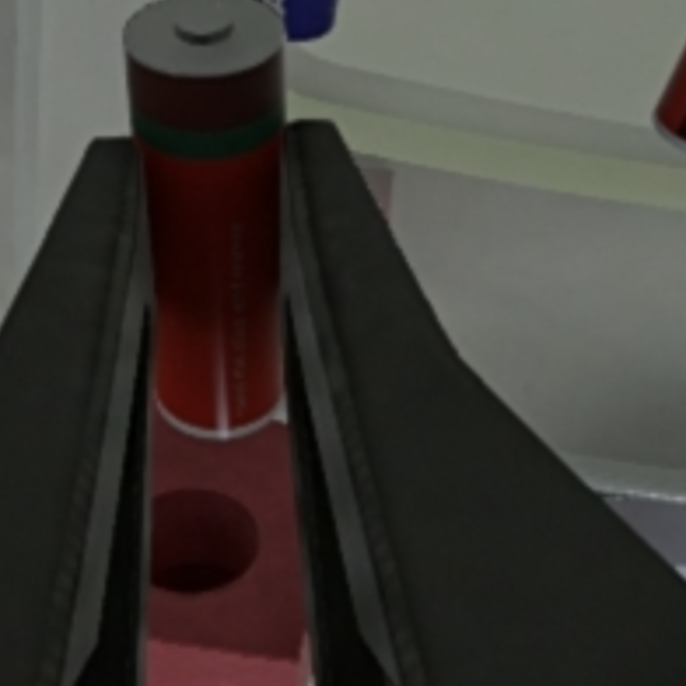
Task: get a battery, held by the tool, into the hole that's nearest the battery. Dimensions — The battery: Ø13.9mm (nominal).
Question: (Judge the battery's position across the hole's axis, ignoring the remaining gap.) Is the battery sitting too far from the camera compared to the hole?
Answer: Yes
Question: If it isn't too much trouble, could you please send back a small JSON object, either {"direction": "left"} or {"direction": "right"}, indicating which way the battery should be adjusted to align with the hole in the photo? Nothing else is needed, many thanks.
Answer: {"direction": "left"}
